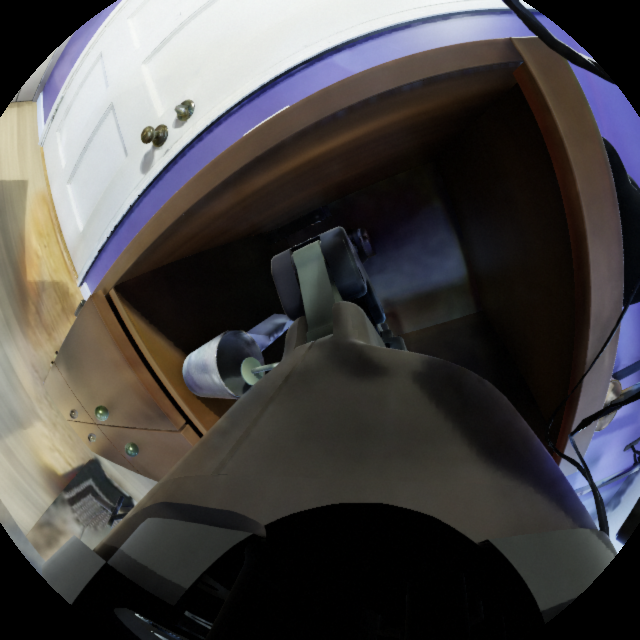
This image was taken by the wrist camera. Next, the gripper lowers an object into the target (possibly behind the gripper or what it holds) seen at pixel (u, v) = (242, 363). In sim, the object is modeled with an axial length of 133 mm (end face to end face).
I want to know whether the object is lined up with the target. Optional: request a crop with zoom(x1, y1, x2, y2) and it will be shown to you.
zoom(170, 300, 310, 440)
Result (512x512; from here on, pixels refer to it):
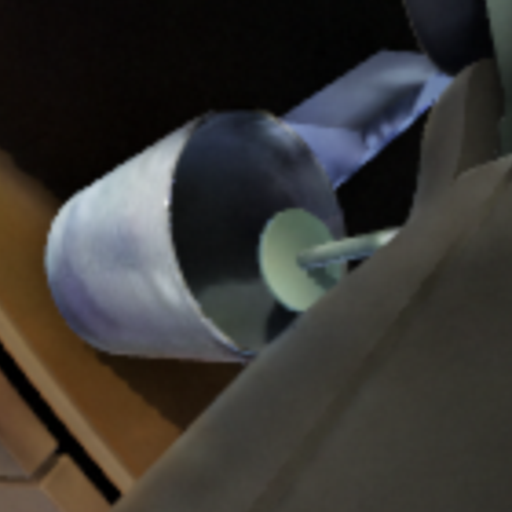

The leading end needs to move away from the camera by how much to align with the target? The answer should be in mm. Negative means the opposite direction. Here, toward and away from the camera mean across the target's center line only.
2

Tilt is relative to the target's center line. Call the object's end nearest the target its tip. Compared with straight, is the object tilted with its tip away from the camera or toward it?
It's tilted with its tip away from the camera.

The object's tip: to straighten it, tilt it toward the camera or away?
Toward, by 6°.

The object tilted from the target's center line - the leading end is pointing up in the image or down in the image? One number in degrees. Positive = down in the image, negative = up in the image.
0
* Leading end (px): (297, 261)
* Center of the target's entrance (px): (265, 231)
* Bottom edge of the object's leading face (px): (311, 311)
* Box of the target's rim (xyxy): [171, 112, 344, 353]
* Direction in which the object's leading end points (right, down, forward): [-0.82, 0.27, 0.50]
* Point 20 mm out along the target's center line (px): (322, 216)
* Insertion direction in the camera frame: [-0.87, 0.28, 0.41]
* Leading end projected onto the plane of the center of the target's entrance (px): (270, 267)
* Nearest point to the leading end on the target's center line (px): (292, 224)
